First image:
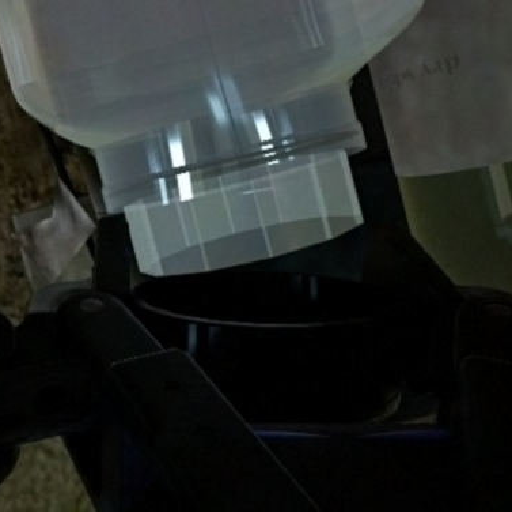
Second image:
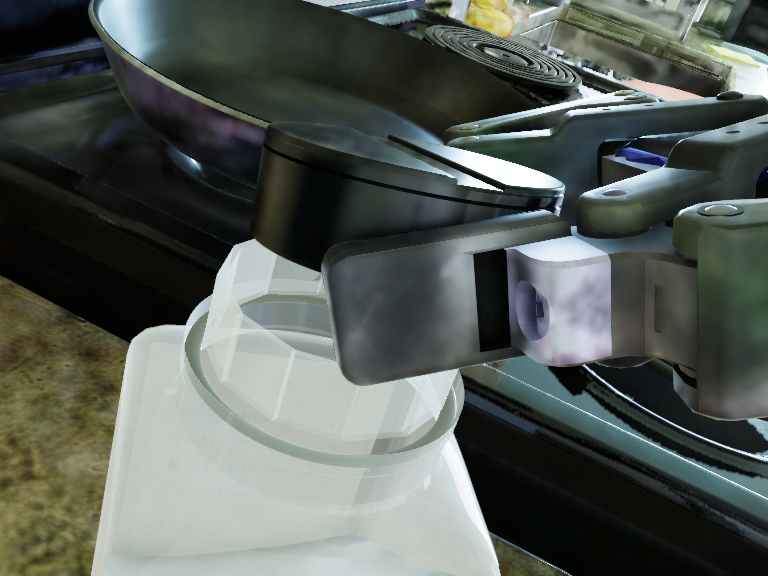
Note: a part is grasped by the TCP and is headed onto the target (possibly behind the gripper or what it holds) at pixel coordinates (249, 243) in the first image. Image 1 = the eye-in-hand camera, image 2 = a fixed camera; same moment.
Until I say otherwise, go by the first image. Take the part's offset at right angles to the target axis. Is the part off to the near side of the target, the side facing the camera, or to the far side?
near

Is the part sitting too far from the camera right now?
No

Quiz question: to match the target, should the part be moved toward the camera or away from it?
Away from it

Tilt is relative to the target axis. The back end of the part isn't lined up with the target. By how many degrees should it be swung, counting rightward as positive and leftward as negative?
+14°
